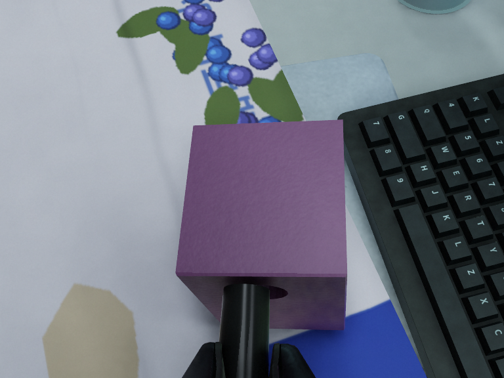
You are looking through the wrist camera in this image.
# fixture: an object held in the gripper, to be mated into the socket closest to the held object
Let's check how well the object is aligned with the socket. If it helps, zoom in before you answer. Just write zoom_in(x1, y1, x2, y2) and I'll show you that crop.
zoom_in(140, 218, 300, 378)
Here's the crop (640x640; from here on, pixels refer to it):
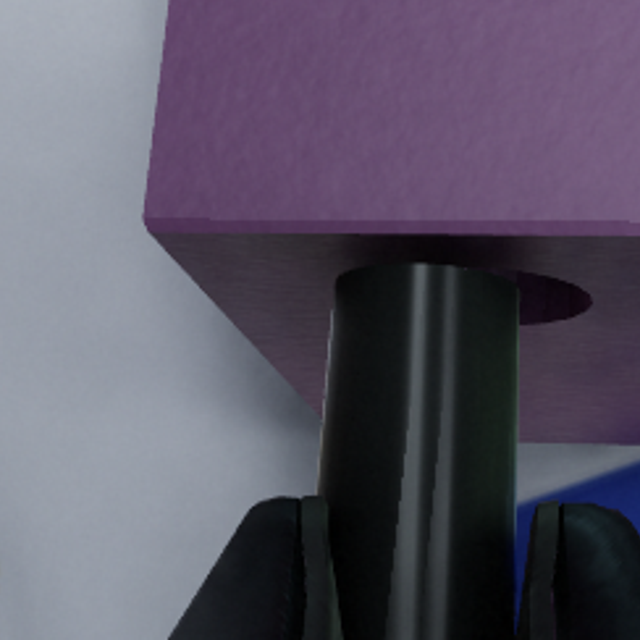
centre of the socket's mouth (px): [483, 297]
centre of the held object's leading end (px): [427, 286]
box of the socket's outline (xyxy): [375, 267, 593, 325]
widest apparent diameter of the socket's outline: 218 px
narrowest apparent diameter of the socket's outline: 58 px
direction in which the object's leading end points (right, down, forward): [0.05, -0.91, 0.41]
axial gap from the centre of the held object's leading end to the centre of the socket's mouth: 1.1 mm
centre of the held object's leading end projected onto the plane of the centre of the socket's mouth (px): [428, 264]
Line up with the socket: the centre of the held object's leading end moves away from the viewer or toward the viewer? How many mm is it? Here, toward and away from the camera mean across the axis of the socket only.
away, 5.7 mm
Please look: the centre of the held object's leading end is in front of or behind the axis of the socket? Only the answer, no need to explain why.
in front
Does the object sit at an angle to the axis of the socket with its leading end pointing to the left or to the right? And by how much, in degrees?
0°
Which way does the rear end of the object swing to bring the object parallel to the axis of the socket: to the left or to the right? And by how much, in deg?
0°
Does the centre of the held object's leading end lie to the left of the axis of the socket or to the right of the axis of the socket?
left
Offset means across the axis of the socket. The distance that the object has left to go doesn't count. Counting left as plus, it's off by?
2.9 mm
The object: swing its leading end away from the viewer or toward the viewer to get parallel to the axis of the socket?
away
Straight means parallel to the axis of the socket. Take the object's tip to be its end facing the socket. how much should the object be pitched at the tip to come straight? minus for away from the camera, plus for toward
-2°
